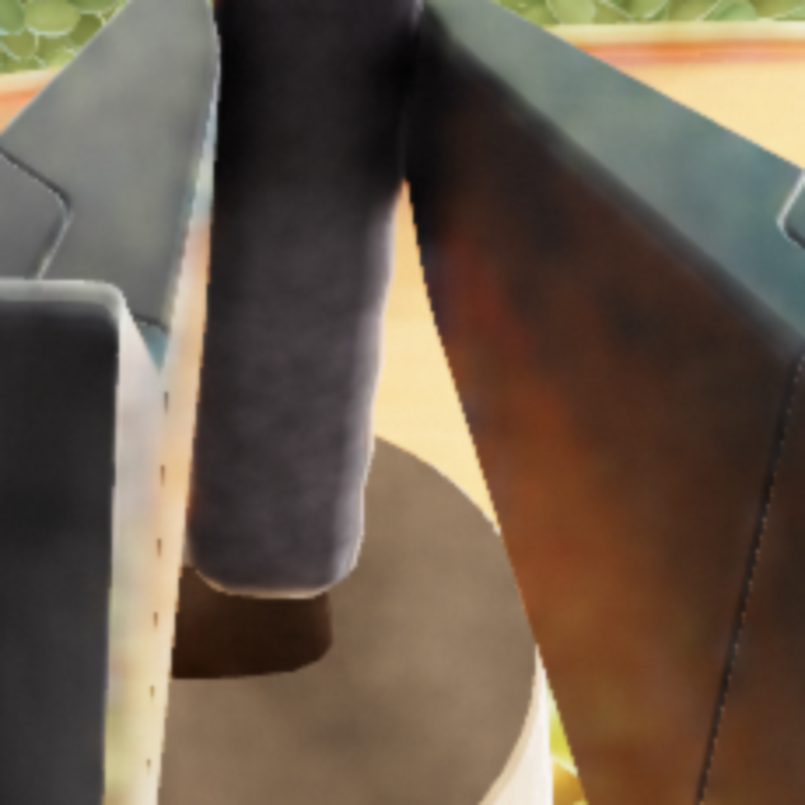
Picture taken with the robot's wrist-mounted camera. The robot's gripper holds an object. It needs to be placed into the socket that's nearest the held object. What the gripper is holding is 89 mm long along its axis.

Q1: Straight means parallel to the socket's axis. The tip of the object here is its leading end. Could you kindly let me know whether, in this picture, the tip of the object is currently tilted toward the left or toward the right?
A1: The tip is tilted toward the left.
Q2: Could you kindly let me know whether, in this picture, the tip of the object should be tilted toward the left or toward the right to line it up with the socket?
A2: The tip should be tilted toward the right.
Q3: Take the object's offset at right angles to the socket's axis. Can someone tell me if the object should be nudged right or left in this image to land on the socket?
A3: It should be nudged left.
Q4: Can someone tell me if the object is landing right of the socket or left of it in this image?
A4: It's landing right of it.
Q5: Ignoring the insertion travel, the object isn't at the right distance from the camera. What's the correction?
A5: Move it farther from the camera.
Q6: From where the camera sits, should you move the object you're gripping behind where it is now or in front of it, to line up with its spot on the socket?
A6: Behind
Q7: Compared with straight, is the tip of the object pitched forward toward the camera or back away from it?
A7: The tip is pitched back away from the camera.
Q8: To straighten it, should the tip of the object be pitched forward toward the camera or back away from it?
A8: The tip should be pitched forward toward the camera.
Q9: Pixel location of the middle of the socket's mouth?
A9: (230,616)
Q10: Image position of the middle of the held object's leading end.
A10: (263,575)
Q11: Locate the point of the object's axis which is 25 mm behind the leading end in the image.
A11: (287,326)
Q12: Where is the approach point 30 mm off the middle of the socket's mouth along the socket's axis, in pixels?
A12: (184,327)
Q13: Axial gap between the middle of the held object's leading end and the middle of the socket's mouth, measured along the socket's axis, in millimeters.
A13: 7.3 mm
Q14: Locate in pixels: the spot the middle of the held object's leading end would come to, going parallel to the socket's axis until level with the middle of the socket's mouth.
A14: (273,642)
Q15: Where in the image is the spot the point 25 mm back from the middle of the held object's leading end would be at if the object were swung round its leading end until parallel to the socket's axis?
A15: (225,323)
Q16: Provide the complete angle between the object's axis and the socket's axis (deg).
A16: 10.3
